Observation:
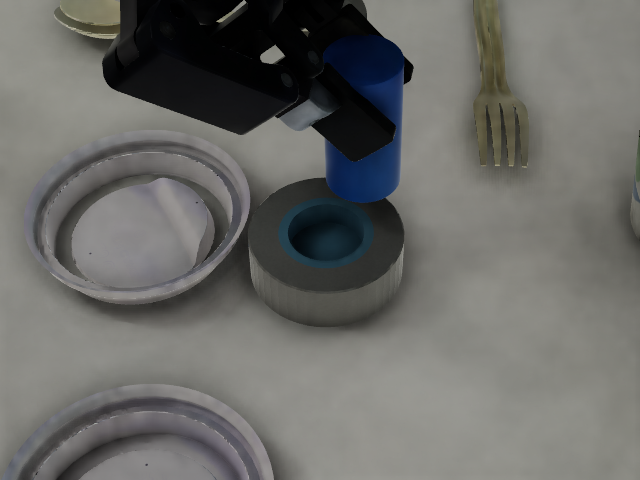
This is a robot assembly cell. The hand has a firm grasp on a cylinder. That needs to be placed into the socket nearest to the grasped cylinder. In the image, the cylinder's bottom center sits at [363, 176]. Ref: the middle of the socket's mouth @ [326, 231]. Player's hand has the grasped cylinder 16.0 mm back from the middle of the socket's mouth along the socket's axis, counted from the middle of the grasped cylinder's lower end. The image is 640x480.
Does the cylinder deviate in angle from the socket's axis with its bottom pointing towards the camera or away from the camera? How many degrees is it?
1° towards
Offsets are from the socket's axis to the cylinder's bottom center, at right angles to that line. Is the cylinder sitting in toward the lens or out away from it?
out
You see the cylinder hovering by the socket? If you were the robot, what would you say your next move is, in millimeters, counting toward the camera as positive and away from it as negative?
+15.3 mm
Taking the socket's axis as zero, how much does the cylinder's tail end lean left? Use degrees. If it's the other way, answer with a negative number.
1
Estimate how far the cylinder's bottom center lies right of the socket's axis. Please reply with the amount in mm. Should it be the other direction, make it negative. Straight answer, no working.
14.6
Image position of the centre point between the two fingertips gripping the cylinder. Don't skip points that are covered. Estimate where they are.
[385, 115]
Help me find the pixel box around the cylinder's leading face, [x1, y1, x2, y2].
[325, 151, 400, 203]
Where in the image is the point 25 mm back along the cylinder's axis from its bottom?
[363, 129]
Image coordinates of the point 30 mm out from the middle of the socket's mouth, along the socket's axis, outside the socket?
[325, 178]
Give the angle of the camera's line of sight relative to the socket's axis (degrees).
42
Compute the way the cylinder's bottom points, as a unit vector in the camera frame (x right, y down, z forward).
[0.02, 0.67, 0.74]
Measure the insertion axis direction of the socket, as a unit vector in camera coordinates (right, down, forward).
[0.01, 0.67, 0.75]
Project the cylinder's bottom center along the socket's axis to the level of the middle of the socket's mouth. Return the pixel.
[362, 204]
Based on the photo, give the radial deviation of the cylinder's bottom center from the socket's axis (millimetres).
21.1
